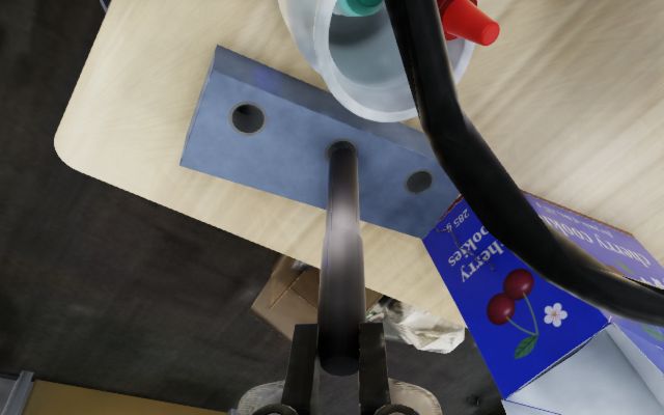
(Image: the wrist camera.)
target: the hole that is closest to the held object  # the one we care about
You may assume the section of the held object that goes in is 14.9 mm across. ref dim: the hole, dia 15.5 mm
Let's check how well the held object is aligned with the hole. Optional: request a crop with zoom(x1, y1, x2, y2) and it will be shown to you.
zoom(290, 100, 410, 220)
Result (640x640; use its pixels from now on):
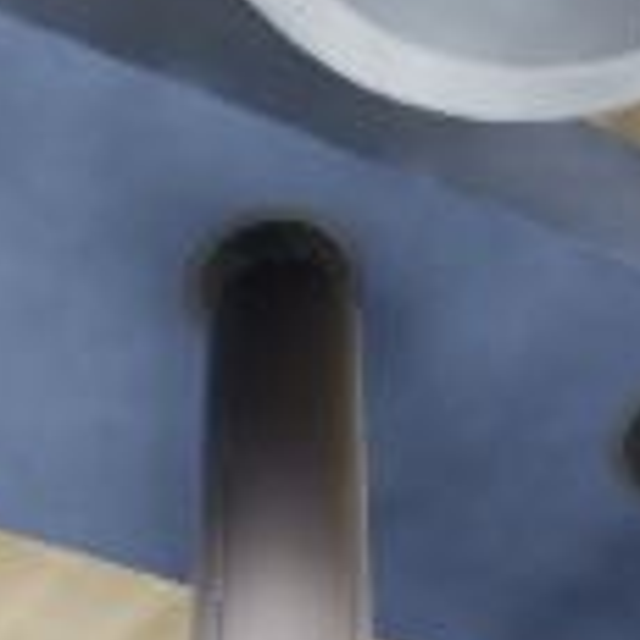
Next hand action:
Tilt the held object's rear end 9.4 deg right and 3.2 deg away from the camera, pivoting on its leading end. Then slide it straight in.
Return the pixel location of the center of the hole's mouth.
[274, 286]
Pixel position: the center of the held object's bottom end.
[282, 317]
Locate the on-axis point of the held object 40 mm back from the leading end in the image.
[281, 569]
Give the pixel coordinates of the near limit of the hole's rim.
[254, 223]
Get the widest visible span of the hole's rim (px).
155 px
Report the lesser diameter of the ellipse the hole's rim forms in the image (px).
128 px
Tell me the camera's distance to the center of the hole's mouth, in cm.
23.0 cm
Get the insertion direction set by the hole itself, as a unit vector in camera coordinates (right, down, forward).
[-0.15, -0.63, 0.76]
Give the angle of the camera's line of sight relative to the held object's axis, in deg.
32.6 deg
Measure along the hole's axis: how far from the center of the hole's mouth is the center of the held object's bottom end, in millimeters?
5.5 mm
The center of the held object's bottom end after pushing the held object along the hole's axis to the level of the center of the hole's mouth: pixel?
[273, 287]
